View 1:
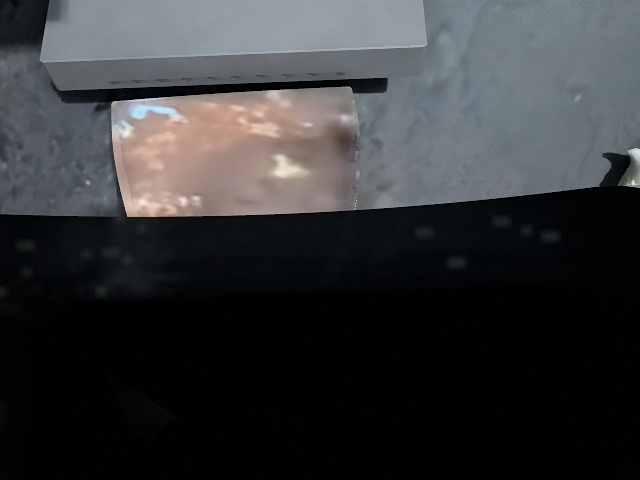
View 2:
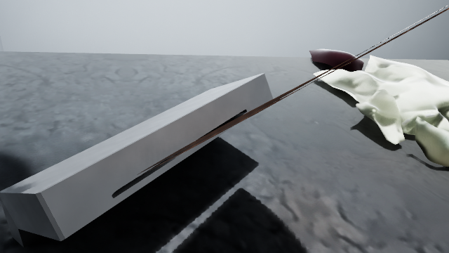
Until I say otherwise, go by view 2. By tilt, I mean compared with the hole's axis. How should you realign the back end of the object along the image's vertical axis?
Tilt it down

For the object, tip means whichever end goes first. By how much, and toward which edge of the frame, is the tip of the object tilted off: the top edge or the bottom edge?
14° toward the bottom edge

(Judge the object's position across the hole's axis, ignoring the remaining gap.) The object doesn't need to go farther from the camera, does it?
No, it doesn't.

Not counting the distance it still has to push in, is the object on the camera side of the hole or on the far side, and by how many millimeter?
On the far side, 2.5 mm.

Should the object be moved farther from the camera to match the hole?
No

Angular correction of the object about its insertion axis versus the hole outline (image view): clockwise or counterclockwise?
counterclockwise

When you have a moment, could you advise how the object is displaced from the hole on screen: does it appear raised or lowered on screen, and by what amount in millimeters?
Raised, 1.4 mm

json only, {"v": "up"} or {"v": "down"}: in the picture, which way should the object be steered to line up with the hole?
{"v": "down"}
